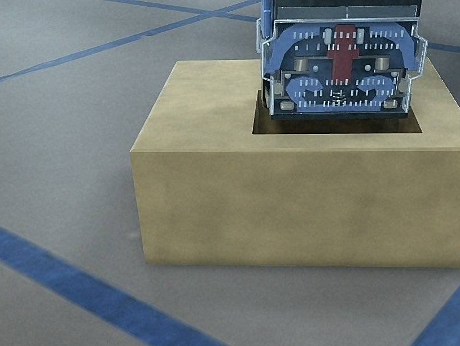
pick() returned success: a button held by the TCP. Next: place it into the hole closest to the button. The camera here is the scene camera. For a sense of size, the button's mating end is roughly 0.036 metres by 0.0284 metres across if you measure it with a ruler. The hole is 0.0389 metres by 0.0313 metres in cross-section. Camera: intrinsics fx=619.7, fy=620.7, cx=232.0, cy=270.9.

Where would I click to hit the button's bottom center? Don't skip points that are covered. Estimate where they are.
(330, 102)
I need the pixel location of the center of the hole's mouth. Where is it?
(332, 109)
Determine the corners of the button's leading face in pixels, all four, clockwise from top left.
(259, 87), (386, 85), (412, 119), (264, 121)
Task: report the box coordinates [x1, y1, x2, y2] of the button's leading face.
[259, 85, 412, 121]
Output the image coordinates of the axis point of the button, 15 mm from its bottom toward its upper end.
(334, 38)
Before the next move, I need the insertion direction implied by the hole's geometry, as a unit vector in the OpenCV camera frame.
[0.04, 0.82, 0.57]
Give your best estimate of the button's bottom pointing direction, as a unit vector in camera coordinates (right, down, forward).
[0.01, 0.85, 0.53]
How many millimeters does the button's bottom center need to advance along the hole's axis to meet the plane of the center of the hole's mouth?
2.0 mm
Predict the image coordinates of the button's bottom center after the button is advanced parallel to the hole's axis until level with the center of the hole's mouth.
(329, 109)
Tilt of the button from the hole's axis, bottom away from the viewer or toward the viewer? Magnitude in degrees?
toward, 3 degrees
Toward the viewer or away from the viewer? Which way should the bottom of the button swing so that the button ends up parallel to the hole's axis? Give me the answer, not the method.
away
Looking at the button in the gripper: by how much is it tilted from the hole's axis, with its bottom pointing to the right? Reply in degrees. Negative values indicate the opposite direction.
-1
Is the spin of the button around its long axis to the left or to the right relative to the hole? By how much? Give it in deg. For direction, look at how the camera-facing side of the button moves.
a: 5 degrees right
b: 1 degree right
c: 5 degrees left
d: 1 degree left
a
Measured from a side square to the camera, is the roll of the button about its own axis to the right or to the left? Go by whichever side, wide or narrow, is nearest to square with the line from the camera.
right
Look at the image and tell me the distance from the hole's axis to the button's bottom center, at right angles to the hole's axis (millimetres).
0.7 mm
